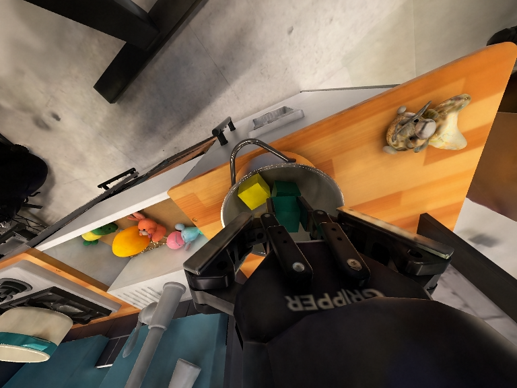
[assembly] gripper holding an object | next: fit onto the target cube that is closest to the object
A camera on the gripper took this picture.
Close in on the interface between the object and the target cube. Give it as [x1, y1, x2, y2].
[240, 170, 340, 270]
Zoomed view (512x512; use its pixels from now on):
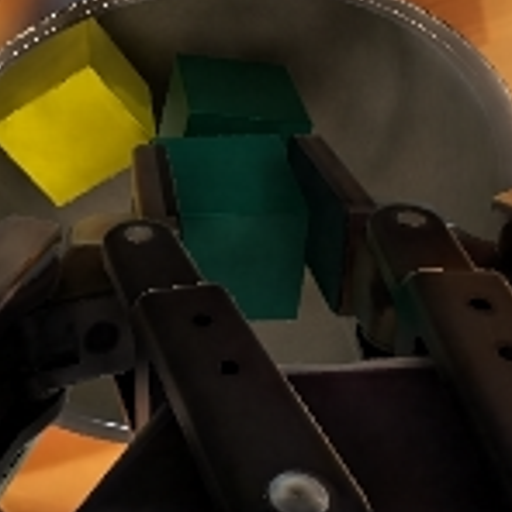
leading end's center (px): (210, 187)
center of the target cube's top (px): (237, 169)
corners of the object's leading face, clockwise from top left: (149, 137), (279, 132), (266, 234), (146, 239)
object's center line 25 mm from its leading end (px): (230, 257)
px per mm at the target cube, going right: 4.3
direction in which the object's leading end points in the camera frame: [-0.04, -0.51, 0.86]
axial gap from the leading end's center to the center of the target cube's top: 4.4 mm
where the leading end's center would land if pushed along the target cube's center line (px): (207, 176)
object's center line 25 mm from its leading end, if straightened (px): (227, 261)
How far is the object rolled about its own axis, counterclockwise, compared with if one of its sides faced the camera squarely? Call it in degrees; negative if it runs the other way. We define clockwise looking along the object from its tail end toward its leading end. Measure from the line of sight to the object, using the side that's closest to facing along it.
-17
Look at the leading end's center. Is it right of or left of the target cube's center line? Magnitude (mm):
left, 7.3 mm
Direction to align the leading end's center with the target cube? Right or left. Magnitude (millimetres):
right, 7.3 mm
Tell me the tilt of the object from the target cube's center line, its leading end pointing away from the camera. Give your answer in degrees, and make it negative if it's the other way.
2
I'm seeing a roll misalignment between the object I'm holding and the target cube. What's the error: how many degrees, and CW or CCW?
9° CCW
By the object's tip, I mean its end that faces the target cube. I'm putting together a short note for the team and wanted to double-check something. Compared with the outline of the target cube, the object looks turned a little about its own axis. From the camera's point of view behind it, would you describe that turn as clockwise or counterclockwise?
Counterclockwise
